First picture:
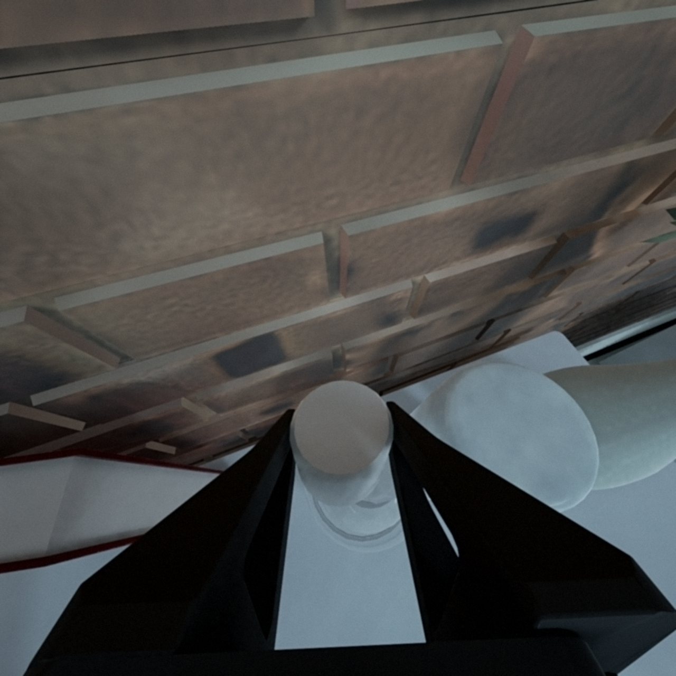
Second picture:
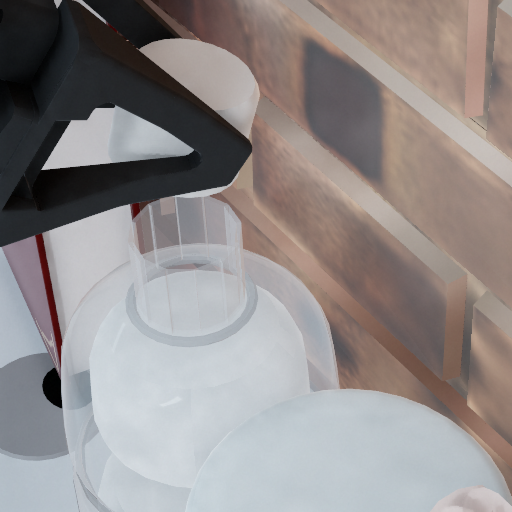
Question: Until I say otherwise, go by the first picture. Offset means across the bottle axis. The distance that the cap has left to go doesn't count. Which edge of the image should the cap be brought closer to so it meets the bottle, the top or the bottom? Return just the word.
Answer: bottom

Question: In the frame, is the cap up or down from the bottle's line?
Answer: It's up from the line in the frame.

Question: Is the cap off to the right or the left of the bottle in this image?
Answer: The left

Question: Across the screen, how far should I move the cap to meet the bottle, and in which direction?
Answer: 15.9 mm to the right

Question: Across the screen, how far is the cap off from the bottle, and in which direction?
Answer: 15.9 mm to the left

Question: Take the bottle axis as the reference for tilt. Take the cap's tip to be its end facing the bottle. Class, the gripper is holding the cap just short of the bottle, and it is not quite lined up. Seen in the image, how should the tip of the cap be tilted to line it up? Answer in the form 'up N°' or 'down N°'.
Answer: up 14°

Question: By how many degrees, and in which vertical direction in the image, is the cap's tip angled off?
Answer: 14° down
